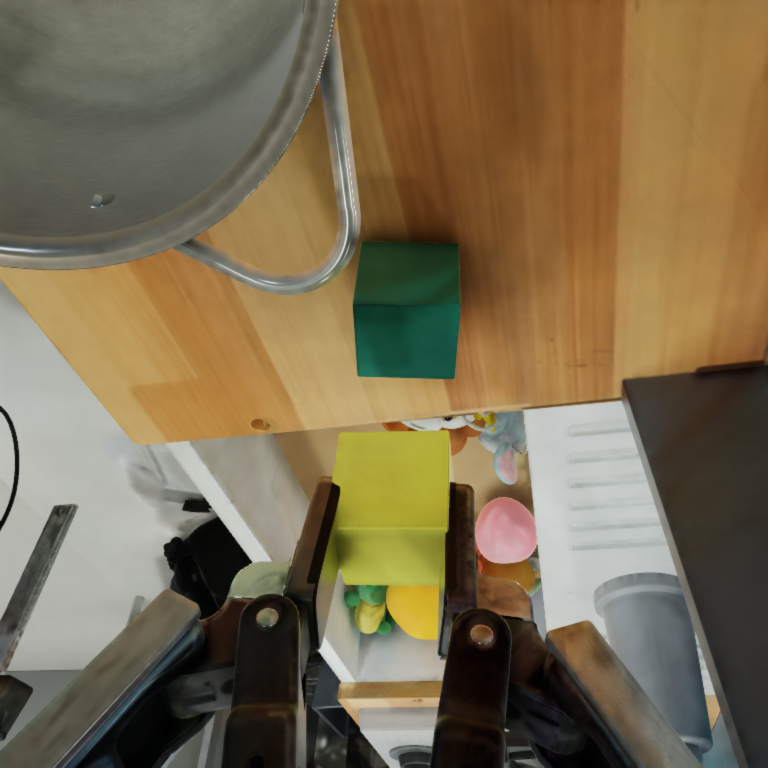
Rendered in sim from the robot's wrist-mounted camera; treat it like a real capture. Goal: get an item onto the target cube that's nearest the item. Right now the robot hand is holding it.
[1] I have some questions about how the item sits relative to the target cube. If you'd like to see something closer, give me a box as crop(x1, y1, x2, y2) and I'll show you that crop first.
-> crop(240, 160, 700, 620)
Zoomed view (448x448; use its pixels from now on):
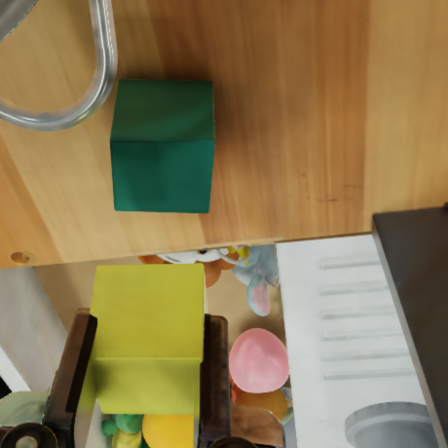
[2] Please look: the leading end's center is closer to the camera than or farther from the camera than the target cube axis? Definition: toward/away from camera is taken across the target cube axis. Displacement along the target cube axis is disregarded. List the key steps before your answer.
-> Leading end at (155, 295), target cube at (161, 179)
Gap along the axis ≈ 28.6 mm
Pushed straight on, it lands at (159, 220)
Its miss has a component of 41.3 px farther from the camera
Scale that way ≈ 2.31 px/mm
Offset = 41.3 / 2.31 = 17.9 mm
Answer: Farther
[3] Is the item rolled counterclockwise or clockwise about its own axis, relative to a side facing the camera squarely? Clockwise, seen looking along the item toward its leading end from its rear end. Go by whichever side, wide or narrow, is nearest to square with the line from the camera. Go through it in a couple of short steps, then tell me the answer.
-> Across its leading end, its midline runs from (105, 295) to (206, 294)
Square to the camera, that would run from (104, 291) to (206, 298)
So it's rolled about 9° counterclockwise
Answer: Counterclockwise
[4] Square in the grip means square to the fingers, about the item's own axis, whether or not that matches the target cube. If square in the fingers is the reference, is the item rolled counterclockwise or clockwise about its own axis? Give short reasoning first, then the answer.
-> Across its leading end, its midline runs from (105, 295) to (206, 294)
Square in the fingers, that would run from (104, 291) to (206, 298)
So it's rolled about 7° counterclockwise
Answer: Counterclockwise
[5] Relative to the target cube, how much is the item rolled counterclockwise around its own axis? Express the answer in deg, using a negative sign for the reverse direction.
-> +6
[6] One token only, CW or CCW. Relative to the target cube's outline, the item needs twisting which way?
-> CW
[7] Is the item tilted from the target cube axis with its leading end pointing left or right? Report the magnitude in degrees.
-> Right, 1°
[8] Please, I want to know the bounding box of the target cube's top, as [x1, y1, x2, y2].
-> [108, 139, 215, 215]
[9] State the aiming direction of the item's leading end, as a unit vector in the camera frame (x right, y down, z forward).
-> [0.08, -0.73, 0.67]
